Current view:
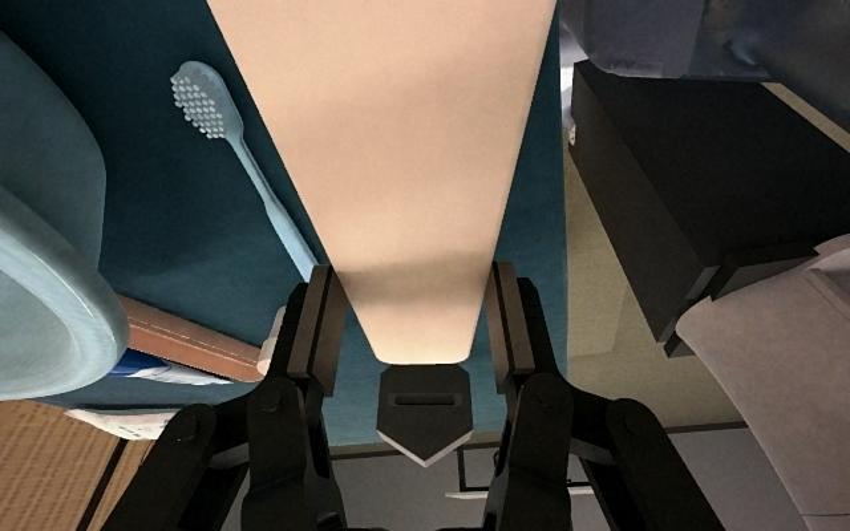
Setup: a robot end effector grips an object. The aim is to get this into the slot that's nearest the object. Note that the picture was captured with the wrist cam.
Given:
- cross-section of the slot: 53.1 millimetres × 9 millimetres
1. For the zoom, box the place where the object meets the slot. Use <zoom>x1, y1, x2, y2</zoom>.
<zoom>180, 11, 700, 531</zoom>
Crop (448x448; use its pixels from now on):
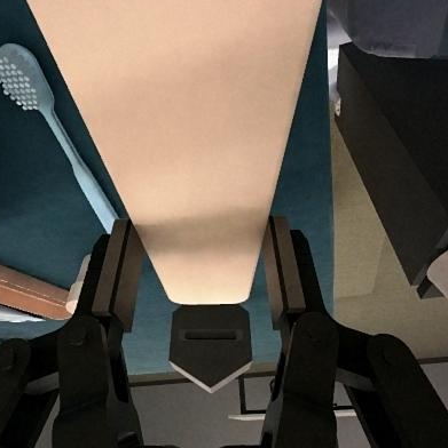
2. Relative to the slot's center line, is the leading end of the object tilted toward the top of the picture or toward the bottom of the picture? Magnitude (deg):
Up, 4 degrees
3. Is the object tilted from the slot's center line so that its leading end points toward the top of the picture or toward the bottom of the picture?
Up
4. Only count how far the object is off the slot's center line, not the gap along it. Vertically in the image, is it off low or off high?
Low
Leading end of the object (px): (209, 300)
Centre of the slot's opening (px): (210, 335)
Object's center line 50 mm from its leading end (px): (205, 269)
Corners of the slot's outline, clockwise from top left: (184, 330), (236, 330), (236, 339), (184, 339)
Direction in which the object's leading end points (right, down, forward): [0.03, 0.54, 0.84]
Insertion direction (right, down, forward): [0.03, 0.60, 0.80]
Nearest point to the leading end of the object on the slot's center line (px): (205, 284)
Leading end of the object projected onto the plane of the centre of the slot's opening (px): (212, 346)
